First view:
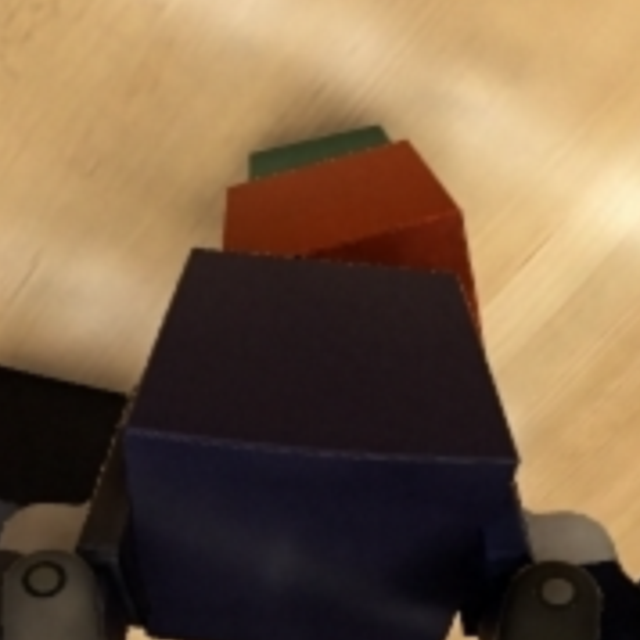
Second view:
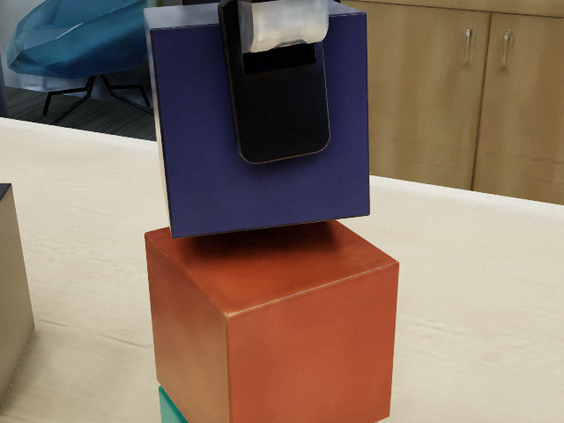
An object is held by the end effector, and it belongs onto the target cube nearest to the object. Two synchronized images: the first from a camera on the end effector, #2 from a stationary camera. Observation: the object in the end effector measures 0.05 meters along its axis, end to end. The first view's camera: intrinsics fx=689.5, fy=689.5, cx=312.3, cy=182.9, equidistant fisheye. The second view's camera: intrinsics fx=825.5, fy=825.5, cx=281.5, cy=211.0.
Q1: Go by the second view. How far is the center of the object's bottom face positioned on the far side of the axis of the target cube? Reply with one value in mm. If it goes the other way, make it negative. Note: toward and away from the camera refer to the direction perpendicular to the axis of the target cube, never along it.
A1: 12.2
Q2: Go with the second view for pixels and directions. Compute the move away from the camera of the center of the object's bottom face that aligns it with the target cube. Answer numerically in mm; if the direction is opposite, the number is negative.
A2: -12.2
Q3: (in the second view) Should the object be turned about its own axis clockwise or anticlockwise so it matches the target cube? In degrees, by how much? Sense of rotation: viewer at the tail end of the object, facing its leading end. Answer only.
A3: Anticlockwise, 20 degrees
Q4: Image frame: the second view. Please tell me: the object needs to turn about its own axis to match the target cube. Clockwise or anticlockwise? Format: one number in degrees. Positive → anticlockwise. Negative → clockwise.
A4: 20
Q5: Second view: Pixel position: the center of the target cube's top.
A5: [267, 245]
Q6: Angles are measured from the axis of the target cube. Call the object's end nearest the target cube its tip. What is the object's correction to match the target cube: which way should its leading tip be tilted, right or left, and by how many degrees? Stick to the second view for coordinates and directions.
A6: Left, 3 degrees
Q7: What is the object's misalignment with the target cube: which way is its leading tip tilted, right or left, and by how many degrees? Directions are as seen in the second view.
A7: Right, 3 degrees
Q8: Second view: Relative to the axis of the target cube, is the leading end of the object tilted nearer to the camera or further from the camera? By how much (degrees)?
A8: Nearer, 6 degrees
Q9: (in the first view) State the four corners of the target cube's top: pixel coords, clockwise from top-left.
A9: [216, 274], [463, 207], [493, 400], [284, 457]
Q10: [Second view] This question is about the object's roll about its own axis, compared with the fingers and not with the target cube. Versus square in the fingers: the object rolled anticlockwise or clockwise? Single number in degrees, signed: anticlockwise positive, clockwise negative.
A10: -6
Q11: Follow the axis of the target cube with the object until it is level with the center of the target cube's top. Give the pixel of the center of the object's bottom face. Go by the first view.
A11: [308, 345]
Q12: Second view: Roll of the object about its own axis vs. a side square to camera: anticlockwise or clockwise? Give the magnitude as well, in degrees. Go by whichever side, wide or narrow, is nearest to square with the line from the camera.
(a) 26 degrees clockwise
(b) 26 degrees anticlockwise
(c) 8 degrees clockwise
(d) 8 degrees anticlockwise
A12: d
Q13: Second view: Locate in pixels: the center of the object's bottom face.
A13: [257, 197]
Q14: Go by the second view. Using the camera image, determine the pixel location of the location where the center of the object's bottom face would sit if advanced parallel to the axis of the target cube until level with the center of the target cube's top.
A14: [257, 225]
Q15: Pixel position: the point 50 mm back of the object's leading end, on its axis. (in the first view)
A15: [304, 573]
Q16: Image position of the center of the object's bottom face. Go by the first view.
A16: [312, 369]
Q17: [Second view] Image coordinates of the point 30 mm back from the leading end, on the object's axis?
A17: [250, 88]
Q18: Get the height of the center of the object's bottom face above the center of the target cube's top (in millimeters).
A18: 8.6 mm
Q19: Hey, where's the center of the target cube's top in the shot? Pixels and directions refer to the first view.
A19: [367, 345]
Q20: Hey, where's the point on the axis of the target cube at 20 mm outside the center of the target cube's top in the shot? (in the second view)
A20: [266, 176]
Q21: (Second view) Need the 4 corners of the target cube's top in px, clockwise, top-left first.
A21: [142, 231], [298, 192], [402, 261], [225, 316]
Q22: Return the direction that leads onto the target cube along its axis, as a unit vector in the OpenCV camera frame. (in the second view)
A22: [0.00, 0.90, 0.43]
